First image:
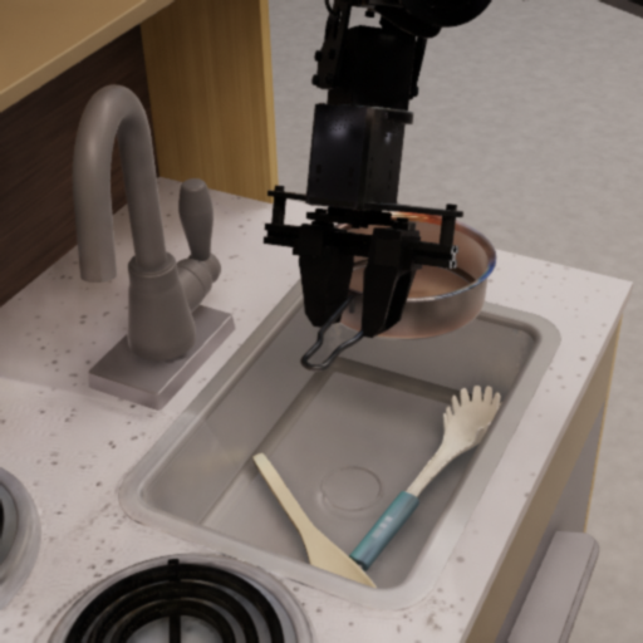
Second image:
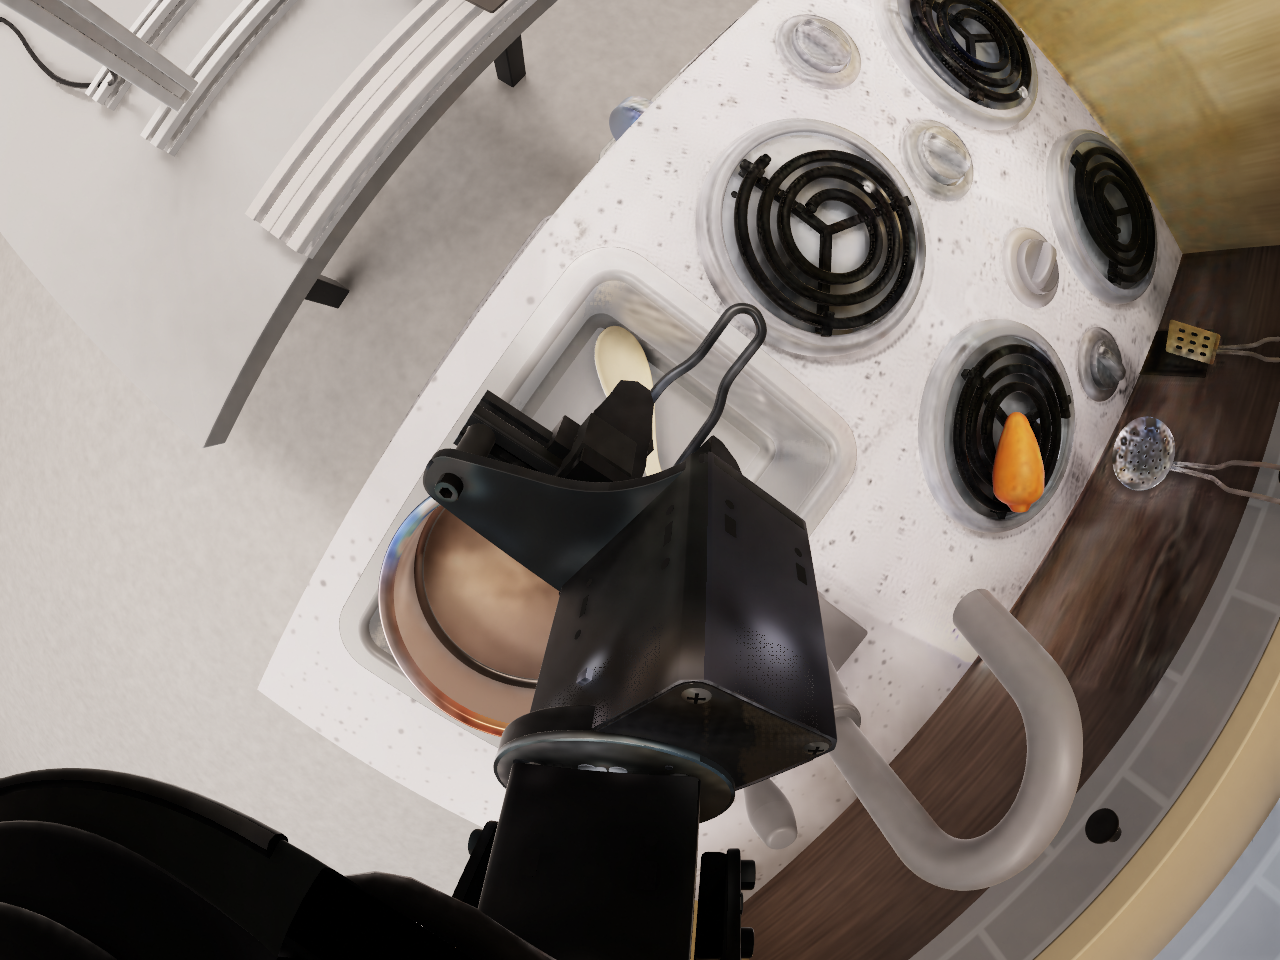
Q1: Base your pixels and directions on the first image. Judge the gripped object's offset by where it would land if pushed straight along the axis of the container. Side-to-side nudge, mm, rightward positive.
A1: -27.2 mm

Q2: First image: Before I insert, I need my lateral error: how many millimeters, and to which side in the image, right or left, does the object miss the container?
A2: 27.2 mm, right

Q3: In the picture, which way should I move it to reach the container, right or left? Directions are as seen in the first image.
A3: left

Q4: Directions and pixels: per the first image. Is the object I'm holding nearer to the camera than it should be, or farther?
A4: It's nearer than it should be.

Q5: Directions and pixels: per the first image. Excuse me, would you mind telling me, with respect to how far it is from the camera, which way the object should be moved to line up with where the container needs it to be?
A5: Farther from the camera

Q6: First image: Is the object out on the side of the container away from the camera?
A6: No

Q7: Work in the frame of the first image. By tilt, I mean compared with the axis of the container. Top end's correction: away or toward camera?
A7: toward

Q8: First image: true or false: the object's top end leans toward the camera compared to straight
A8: false

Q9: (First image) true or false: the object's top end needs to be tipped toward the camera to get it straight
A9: true
